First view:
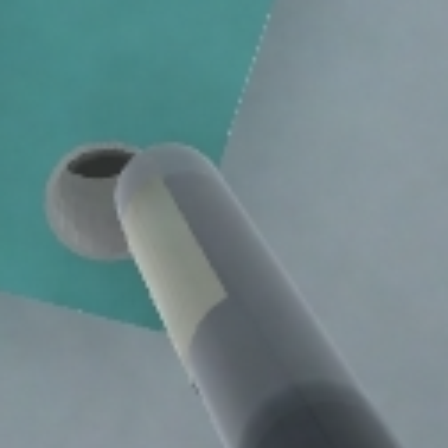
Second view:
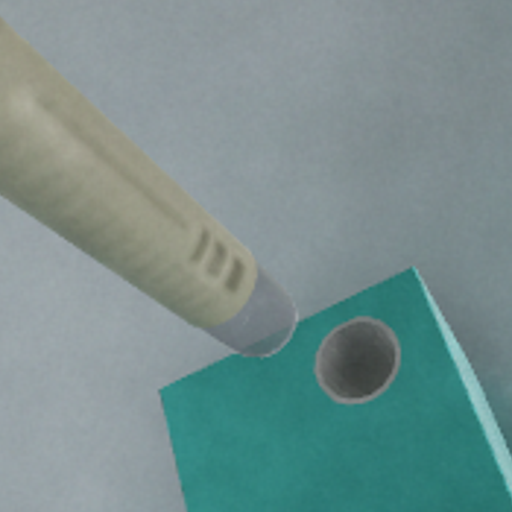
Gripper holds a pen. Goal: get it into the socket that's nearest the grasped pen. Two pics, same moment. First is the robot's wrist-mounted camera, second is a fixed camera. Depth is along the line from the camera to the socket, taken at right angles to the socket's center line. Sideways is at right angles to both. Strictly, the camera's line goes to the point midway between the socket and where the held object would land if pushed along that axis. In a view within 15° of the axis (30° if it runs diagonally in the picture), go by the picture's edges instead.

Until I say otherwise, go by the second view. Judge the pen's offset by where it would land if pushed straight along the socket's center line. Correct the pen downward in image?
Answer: No
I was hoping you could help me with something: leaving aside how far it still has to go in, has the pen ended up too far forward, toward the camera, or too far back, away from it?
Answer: back
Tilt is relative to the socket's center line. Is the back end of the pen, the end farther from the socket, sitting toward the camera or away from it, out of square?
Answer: Away from it
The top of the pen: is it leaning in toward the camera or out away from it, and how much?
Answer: Out away from the camera, 4.8 degrees
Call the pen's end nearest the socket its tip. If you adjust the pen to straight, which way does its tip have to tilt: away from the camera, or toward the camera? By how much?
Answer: Away from the camera, 4.8 degrees
